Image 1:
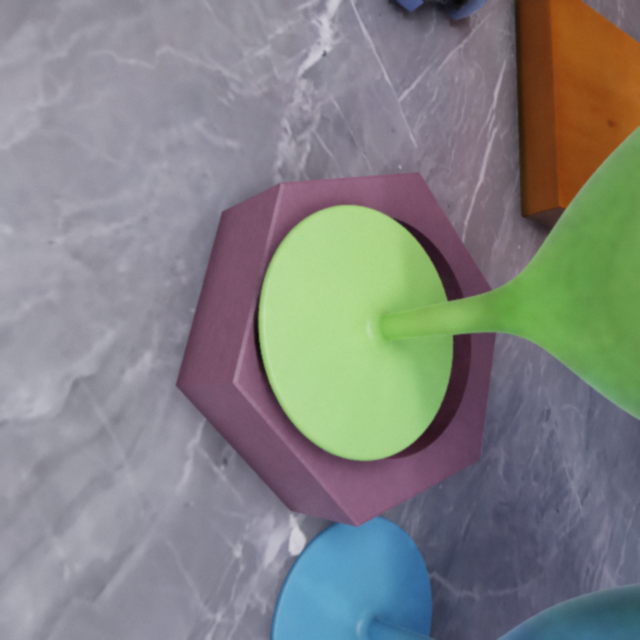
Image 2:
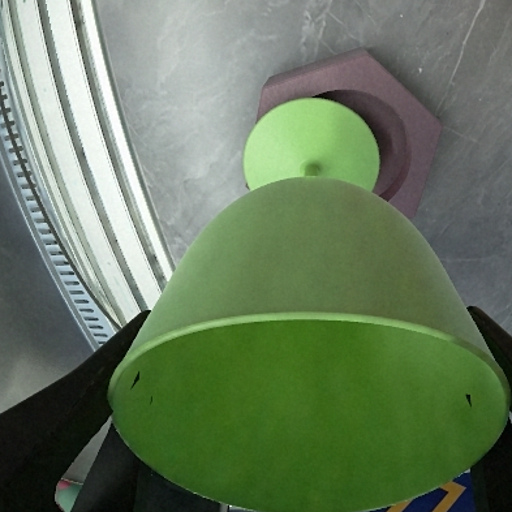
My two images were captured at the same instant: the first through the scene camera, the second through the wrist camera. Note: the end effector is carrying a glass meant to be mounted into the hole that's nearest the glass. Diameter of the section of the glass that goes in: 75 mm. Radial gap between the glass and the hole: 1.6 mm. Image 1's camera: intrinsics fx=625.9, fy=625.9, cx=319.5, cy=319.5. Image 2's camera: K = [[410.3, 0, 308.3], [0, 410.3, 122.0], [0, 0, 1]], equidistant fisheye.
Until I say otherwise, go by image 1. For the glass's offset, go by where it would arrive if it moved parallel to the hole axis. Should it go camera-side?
No.
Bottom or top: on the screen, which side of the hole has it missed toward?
top
